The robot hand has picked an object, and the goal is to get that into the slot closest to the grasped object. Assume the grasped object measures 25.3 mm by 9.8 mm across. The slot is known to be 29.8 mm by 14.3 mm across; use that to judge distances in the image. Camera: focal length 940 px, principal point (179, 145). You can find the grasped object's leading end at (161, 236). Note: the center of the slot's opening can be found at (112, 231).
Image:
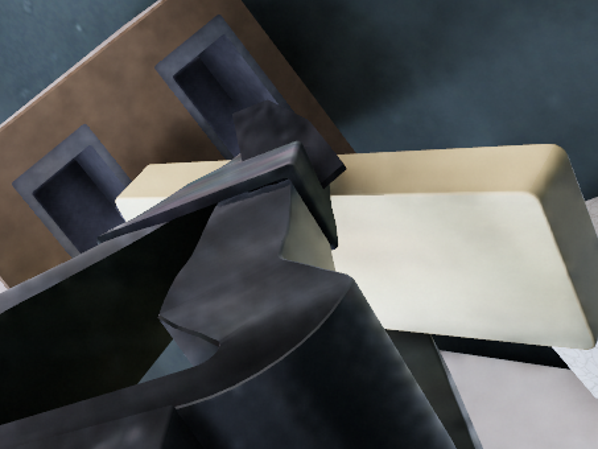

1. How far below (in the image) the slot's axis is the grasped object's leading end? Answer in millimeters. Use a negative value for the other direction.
1
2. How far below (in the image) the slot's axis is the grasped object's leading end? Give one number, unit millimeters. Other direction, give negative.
1
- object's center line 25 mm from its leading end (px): (267, 239)
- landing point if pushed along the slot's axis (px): (148, 236)
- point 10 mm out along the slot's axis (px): (127, 230)
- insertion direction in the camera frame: [-0.33, 0.09, 0.94]
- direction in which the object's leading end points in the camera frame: [-0.70, 0.05, 0.72]
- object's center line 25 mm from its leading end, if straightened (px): (212, 236)
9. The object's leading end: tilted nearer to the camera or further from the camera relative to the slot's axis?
nearer
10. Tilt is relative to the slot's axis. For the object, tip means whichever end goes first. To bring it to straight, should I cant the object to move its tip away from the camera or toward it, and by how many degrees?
Tip away from the camera, 25°
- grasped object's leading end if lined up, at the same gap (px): (123, 230)
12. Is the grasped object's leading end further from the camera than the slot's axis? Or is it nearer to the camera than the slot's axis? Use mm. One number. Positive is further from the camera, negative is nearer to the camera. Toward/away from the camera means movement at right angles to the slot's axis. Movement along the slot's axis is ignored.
7
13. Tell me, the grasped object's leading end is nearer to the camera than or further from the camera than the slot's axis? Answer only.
further
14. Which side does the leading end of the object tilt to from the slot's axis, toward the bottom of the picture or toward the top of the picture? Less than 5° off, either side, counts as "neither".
neither
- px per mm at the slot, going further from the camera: 5.2
